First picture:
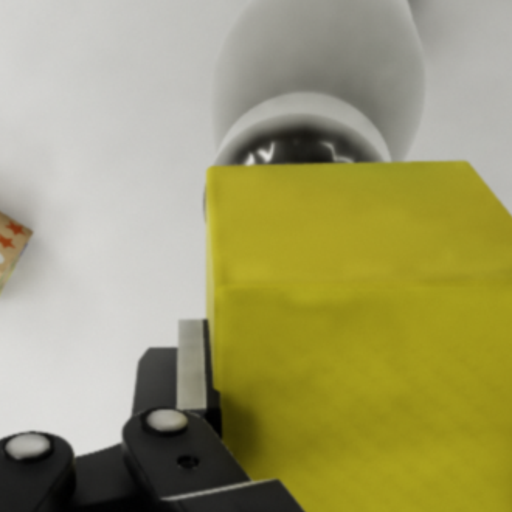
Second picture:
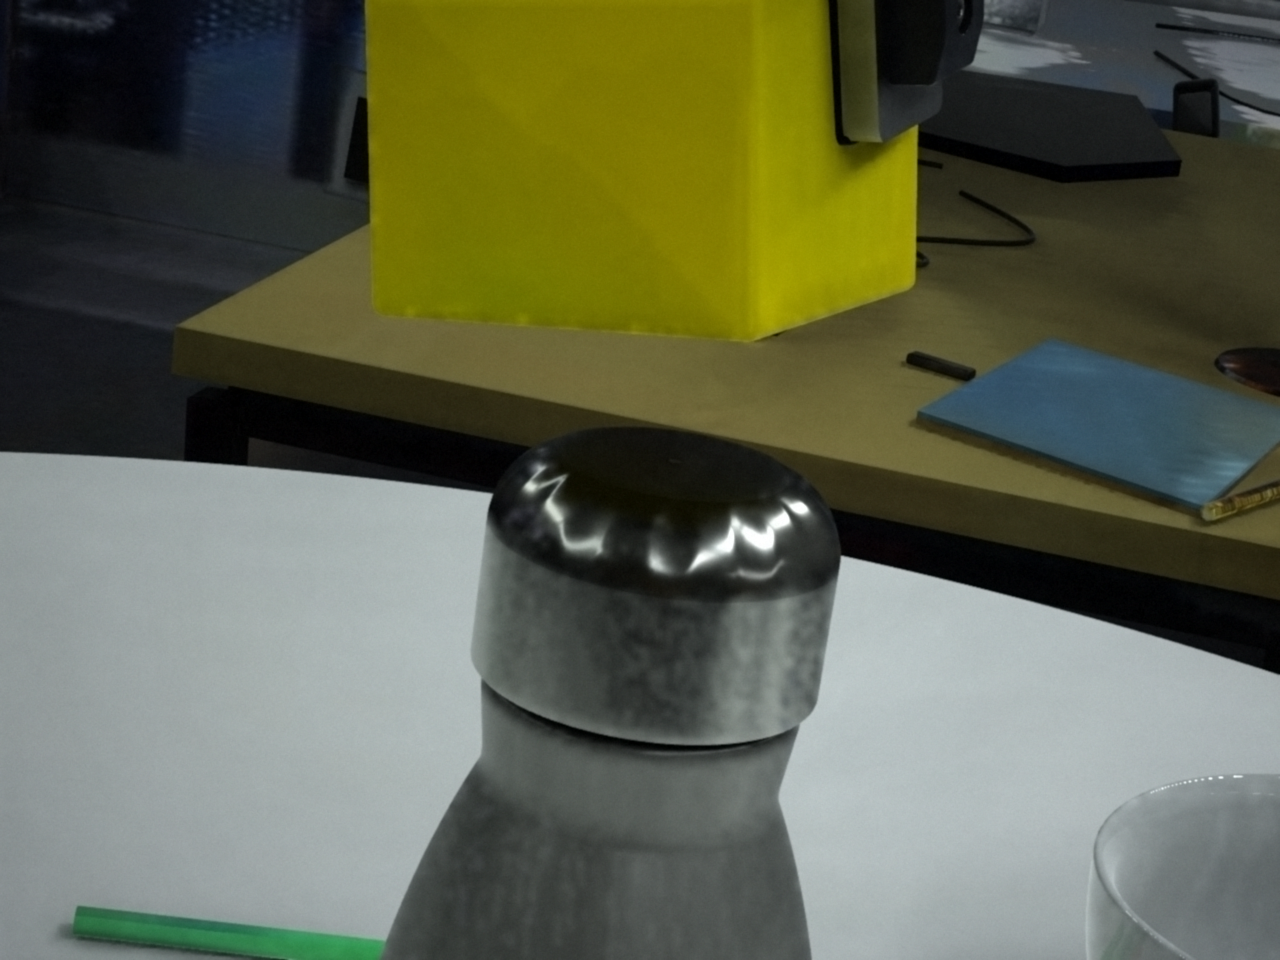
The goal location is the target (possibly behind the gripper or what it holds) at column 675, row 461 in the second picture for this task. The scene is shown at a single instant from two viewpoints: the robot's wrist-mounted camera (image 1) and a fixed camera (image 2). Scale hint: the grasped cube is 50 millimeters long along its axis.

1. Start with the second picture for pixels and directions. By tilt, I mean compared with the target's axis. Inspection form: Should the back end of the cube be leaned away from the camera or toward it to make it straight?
The back end should be leaned 6° toward the camera.
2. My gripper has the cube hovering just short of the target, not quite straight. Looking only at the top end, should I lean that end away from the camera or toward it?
Toward the camera.
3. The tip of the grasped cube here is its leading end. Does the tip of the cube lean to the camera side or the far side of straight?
It leans to the camera side, by 6°.
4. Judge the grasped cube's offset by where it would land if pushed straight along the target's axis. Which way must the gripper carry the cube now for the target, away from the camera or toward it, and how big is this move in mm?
Toward the camera, 7.2 mm.
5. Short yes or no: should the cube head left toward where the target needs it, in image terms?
No
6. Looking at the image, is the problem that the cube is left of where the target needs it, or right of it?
It's left of it.
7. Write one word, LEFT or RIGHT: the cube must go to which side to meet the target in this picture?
RIGHT
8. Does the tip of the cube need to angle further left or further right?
Further left
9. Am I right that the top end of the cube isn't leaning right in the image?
Yes
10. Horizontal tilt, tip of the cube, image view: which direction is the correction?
Left
